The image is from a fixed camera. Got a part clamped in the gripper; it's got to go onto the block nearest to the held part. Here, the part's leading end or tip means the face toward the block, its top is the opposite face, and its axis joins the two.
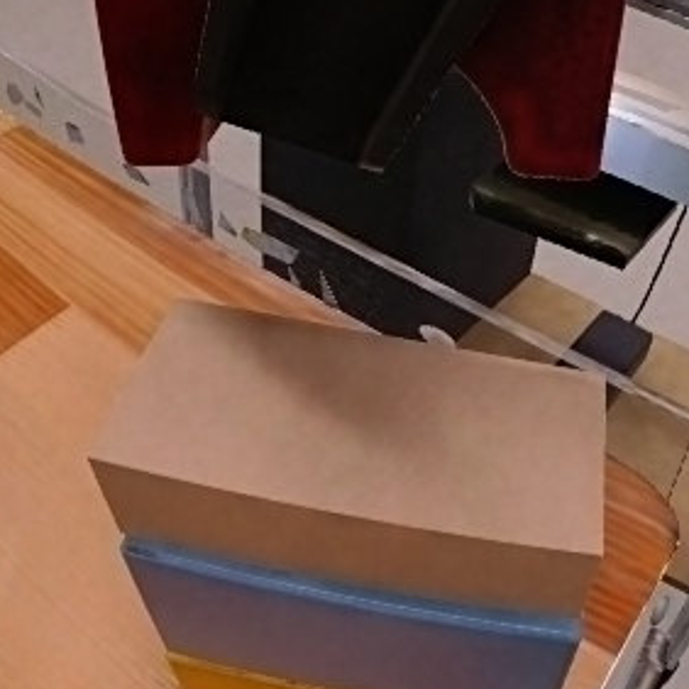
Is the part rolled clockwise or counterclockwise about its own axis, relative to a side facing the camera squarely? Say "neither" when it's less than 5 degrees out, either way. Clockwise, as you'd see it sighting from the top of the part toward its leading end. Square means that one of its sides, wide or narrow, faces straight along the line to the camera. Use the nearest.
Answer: Clockwise
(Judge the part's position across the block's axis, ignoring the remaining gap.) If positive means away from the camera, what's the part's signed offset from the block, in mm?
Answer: +33.3 mm
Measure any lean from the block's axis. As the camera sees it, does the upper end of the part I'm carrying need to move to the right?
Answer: Yes
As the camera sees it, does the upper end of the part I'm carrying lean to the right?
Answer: No
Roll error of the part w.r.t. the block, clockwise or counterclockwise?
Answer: Counterclockwise
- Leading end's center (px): [369, 117]
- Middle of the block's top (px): [357, 412]
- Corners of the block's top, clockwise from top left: [177, 293], [607, 372], [606, 557], [81, 457]
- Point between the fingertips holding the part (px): [330, 71]
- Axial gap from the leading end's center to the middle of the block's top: 21.1 mm
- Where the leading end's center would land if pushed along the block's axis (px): [359, 246]
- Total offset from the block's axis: 33.3 mm
